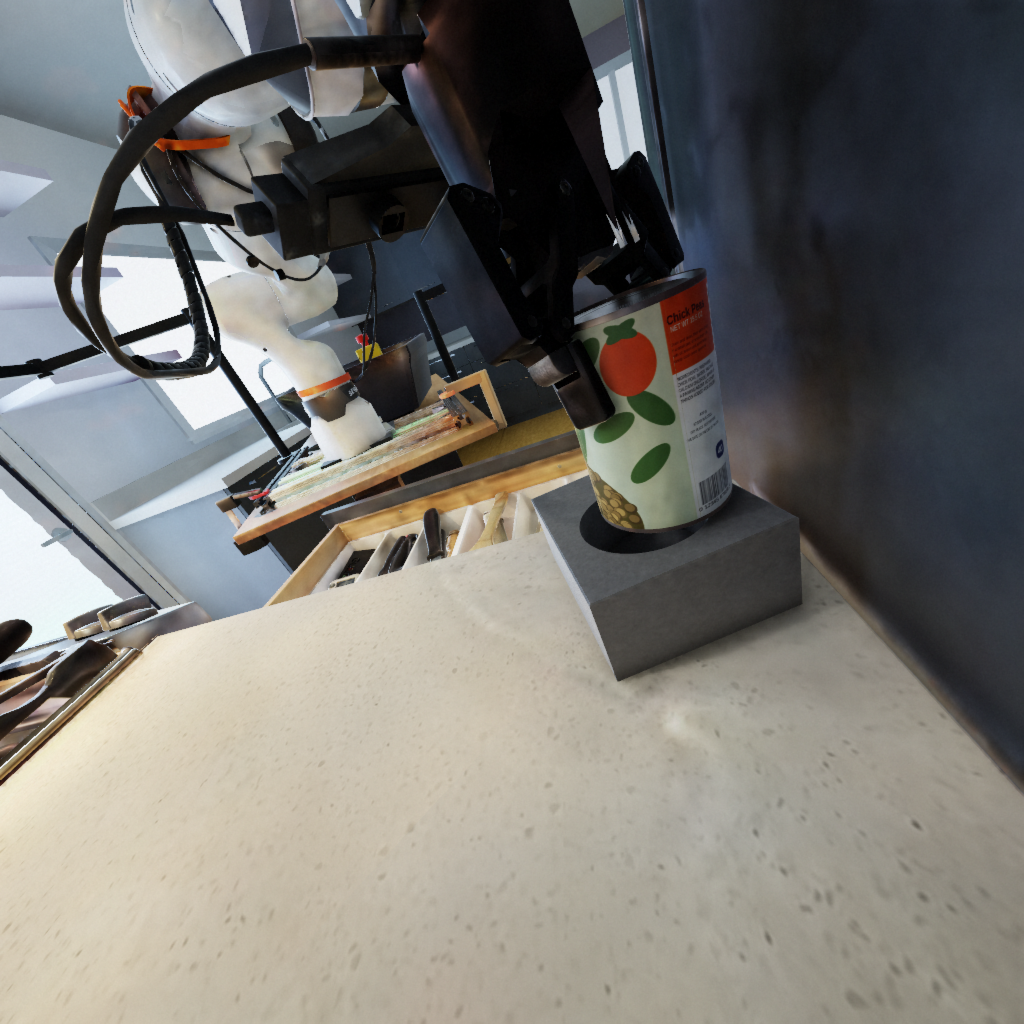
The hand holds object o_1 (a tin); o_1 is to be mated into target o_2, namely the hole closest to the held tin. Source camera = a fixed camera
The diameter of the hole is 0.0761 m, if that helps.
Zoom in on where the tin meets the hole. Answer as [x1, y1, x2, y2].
[480, 260, 840, 620]
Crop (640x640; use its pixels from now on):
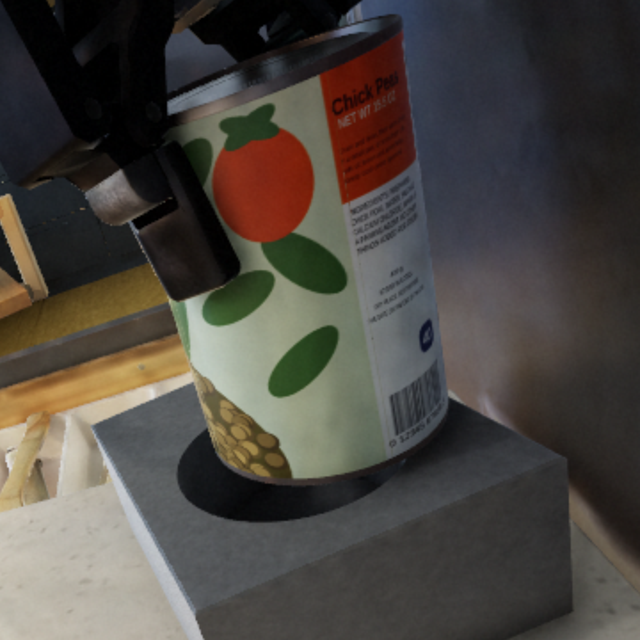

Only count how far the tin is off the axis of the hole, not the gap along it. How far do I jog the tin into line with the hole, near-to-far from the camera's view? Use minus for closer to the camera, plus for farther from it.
-8.9 mm

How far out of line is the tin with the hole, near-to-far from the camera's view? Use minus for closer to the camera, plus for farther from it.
+8.9 mm

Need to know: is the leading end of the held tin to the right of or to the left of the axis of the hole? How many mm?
13.7 mm right

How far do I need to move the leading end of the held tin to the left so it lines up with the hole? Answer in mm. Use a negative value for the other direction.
13.7

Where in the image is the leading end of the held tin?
(323, 420)

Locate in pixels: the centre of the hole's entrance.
(286, 449)

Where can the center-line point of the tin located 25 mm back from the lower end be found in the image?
(309, 355)

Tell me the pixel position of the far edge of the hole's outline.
(276, 397)

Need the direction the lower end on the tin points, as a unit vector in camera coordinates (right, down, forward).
[0.35, 0.82, 0.45]

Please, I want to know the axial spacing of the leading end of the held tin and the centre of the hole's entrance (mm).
2.9

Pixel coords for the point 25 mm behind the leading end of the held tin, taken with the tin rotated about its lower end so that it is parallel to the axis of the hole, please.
(309, 355)

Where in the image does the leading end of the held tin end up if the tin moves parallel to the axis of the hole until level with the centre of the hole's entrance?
(325, 427)
